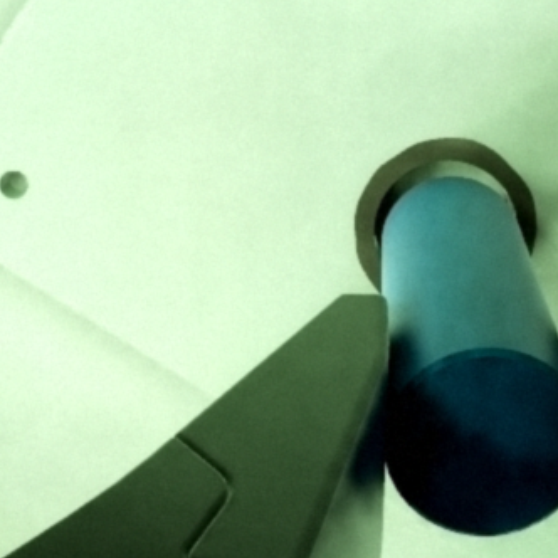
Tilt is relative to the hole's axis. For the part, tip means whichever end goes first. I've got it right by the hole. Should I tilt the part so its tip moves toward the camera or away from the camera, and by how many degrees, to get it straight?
Tip away from the camera, 2°
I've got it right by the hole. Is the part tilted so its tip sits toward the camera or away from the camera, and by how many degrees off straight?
Tip toward the camera, 2°
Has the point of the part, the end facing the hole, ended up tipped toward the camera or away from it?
Toward the camera
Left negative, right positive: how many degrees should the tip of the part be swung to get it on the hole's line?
-3°
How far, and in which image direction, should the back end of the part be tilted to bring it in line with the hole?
3° to the right
